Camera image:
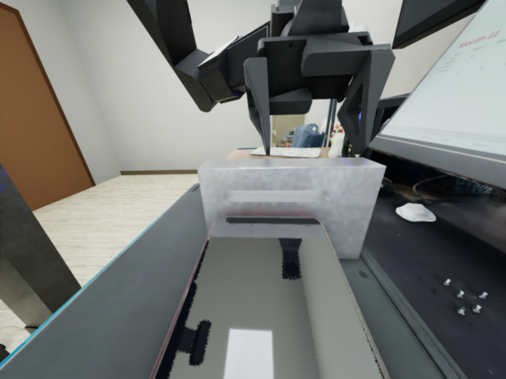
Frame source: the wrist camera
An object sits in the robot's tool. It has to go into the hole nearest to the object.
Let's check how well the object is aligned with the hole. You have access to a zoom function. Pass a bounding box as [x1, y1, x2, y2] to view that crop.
[160, 119, 420, 379]
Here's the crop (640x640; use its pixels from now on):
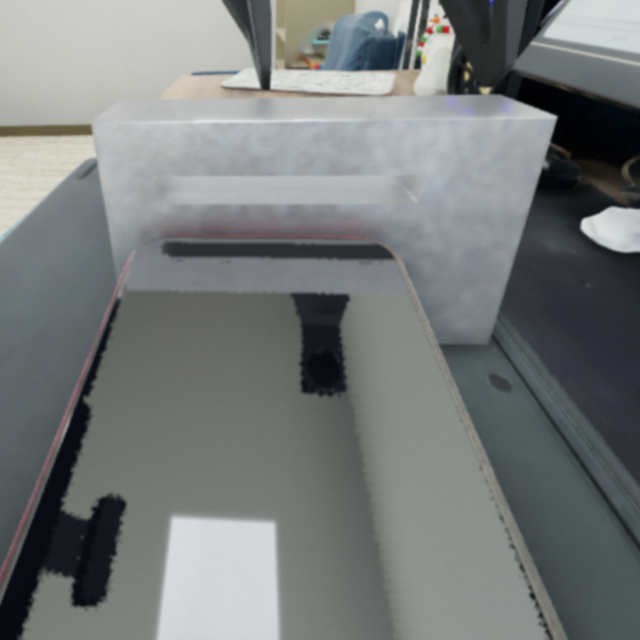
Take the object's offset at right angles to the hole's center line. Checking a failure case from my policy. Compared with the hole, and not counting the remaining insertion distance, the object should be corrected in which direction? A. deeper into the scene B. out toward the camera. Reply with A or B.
B
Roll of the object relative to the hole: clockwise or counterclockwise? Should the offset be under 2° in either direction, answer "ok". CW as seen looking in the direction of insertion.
ok
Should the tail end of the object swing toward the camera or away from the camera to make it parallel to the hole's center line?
Toward
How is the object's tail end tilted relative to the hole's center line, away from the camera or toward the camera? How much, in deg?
Away, 7.6°
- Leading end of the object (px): [261, 242]
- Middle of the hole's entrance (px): [285, 190]
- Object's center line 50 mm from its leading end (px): [269, 403]
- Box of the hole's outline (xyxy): [151, 175, 425, 204]
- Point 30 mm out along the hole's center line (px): [296, 246]
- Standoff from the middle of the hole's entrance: 2 mm
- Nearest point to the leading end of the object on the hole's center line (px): [286, 193]
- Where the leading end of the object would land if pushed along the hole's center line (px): [261, 238]
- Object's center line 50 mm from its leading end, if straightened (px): [268, 382]
